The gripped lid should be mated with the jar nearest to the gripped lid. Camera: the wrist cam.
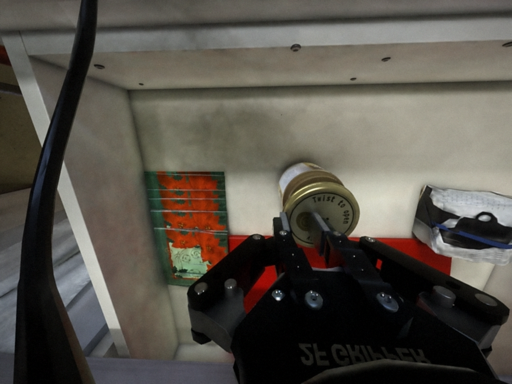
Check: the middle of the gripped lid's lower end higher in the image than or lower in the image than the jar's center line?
Lower
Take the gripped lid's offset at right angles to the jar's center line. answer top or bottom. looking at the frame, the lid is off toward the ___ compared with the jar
bottom
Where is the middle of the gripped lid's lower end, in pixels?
(318, 215)
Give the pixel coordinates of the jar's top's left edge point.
(286, 206)
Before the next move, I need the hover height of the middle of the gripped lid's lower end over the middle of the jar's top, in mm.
14 mm
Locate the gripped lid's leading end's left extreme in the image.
(281, 214)
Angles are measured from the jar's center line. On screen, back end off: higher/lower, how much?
Lower, 9°
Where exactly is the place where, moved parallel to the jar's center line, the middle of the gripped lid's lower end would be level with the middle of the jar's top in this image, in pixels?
(314, 209)
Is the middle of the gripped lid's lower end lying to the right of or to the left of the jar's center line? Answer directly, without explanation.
Left
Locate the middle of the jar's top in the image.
(318, 207)
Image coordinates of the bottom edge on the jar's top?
(315, 235)
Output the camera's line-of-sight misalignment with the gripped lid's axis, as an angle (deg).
38°
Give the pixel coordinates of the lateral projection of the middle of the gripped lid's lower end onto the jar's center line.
(322, 212)
